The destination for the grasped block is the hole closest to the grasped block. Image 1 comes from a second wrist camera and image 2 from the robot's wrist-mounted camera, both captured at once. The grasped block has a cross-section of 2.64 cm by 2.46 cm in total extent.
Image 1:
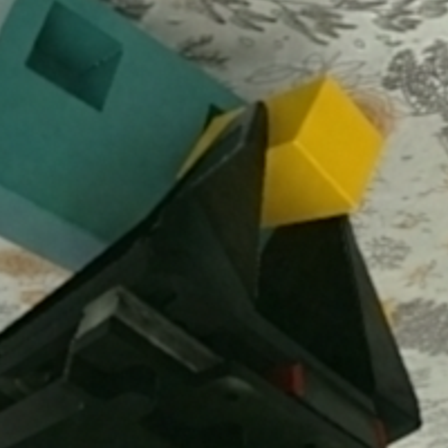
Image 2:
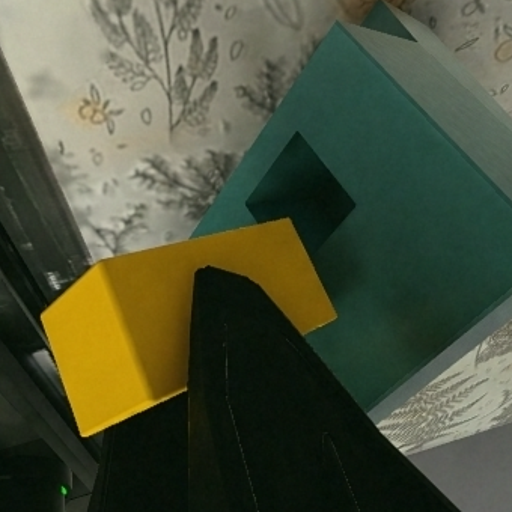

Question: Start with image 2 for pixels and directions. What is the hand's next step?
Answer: Swing the grasped block's tail end 4 degrees toward the top of the picture, pivoting on its leading end. Roll it 15 degrees anticlockwise, as seen from its tail end. Shift the grasped block 19.4 mm toward the top of the picture and 0.8 mm away from the viewer. Then guide it straight in.
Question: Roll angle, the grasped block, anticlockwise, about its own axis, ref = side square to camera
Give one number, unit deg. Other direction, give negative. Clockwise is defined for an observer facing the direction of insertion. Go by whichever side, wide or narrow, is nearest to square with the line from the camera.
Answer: 8
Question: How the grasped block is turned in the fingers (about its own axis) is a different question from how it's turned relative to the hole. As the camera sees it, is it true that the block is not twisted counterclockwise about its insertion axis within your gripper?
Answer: Yes
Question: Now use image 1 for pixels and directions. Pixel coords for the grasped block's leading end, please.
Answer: [223, 175]
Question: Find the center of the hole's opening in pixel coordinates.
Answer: [232, 153]
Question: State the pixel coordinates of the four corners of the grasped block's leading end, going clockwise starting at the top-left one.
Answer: [212, 118], [267, 173], [234, 233], [175, 177]
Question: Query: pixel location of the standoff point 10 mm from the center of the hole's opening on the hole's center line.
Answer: [252, 146]
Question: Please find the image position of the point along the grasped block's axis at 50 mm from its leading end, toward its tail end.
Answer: [343, 141]
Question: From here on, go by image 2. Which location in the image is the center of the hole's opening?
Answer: [295, 204]
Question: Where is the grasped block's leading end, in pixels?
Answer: [277, 287]
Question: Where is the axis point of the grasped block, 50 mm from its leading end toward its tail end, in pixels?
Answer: [89, 353]
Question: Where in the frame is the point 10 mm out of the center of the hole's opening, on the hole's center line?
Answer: [268, 206]
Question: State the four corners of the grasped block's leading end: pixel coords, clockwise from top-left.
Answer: [225, 262], [291, 216], [340, 316], [265, 353]
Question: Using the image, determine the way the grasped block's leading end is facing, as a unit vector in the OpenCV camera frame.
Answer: [0.67, -0.10, 0.73]
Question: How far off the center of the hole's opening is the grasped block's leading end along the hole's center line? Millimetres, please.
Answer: 11.9 mm
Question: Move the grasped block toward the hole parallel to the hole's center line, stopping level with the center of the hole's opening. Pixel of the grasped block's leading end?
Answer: [310, 279]
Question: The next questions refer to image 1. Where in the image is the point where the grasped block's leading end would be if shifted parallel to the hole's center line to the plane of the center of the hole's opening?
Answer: [199, 183]
